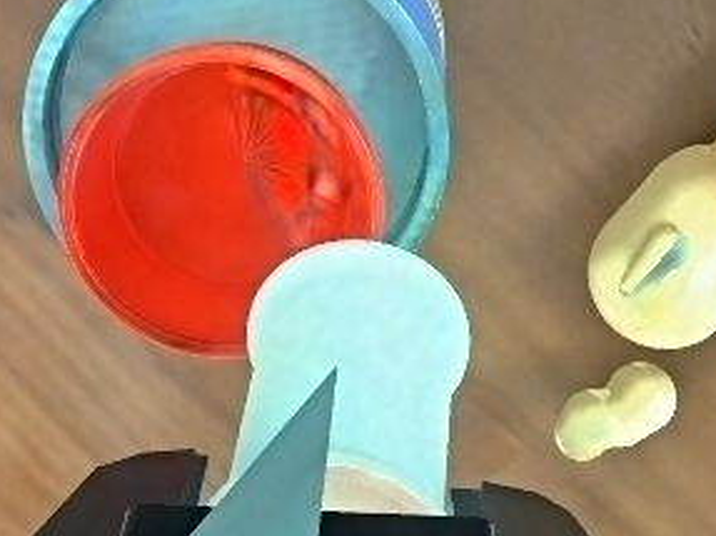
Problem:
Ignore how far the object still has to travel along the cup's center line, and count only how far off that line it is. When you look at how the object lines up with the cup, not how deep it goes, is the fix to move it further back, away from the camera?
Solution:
No
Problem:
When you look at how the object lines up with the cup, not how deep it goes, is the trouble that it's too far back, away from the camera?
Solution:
Yes
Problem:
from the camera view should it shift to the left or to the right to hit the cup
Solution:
to the left
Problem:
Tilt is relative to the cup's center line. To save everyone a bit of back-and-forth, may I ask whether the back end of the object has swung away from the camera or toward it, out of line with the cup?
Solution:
Away
